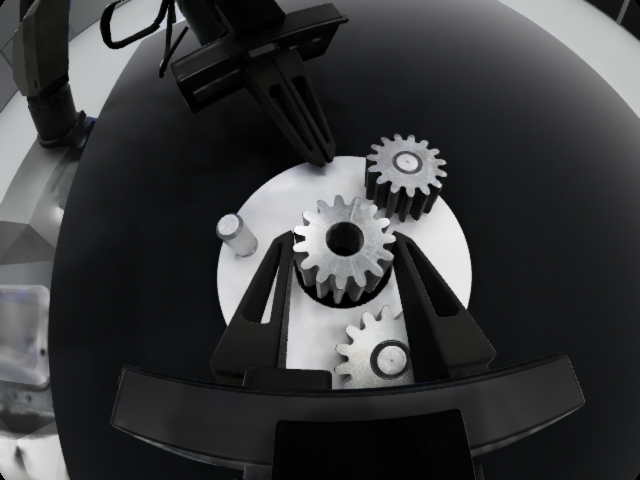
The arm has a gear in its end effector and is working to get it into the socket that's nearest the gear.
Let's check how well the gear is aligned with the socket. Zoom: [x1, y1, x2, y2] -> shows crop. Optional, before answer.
[240, 200, 400, 360]
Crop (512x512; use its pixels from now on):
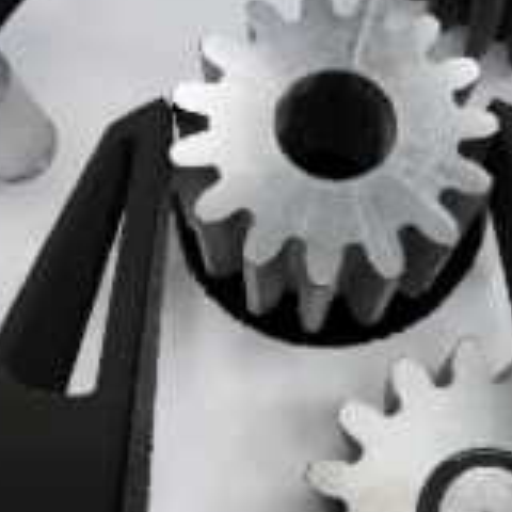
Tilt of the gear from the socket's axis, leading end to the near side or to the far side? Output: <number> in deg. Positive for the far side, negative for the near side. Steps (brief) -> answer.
Leading end at x=324, y=195
20 mm back along its center line: x=332, y=143
If it were straight, that would be at x=319, y=143
The difference has a component of 0.6 px to the near side
At about 6.98 px/mm, that's 0.6 / 6.98 = 0.1 mm
Its rear end leans asin(0.1 / 20) = 0° that way
Answer: 0
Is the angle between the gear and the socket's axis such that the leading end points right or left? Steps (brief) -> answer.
Leading end at x=324, y=195
20 mm back along its center line: x=332, y=143
If it were straight, that would be at x=319, y=143
The difference has a component of 13.0 px right
At about 7.61 px/mm, that's 13.0 / 7.61 = 1.7 mm
Its rear end leans asin(1.7 / 20) = 5° that way, so its leading end points left
Answer: left
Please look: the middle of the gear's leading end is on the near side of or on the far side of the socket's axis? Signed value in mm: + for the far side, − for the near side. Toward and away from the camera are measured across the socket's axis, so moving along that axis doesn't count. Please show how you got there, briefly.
Leading end at x=324, y=195, socket at x=329, y=189
Gap along the axis ≈ 3.7 mm
Pushed straight in, it lands at x=324, y=203
Its miss has a component of 13.9 px to the near side
Scale that way ≈ 5.98 px/mm
Offset = 13.9 / 5.98 = 2.3 mm
Answer: -2.3
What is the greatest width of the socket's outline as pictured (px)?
313 px
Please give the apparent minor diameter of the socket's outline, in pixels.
293 px
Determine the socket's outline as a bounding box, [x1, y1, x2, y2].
[174, 50, 487, 344]
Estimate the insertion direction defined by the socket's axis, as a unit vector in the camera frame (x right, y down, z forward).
[0.10, 0.41, 0.90]
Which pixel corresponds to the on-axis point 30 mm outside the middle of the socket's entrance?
x=323, y=105
